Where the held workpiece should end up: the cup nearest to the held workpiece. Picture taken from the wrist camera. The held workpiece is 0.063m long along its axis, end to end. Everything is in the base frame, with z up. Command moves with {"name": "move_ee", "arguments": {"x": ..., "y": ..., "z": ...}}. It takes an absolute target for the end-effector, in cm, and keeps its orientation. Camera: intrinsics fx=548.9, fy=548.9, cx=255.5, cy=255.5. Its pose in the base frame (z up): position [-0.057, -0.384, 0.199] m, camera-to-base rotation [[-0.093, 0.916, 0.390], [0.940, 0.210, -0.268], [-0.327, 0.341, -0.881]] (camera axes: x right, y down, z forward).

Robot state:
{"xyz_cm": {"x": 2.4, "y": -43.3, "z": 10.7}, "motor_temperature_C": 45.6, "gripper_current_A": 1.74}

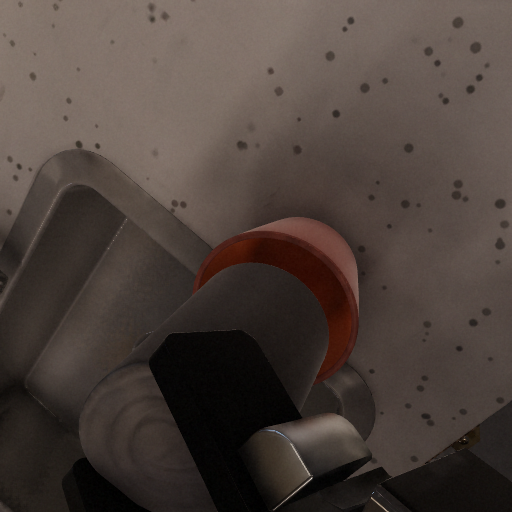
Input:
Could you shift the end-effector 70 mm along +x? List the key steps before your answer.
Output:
Now at {"x": 2.4, "y": -43.3, "z": 10.7}
Move by {"x": 7.0, "y": 0.0, "z": 0.0}
x: 2.4 + 7.0 = 9.4
y: -43.3 + 0.0 = -43.3
z: 10.7 + 0.0 = 10.7
=> {"name": "move_ee", "arguments": {"x": 9.4, "y": -43.3, "z": 10.7}}
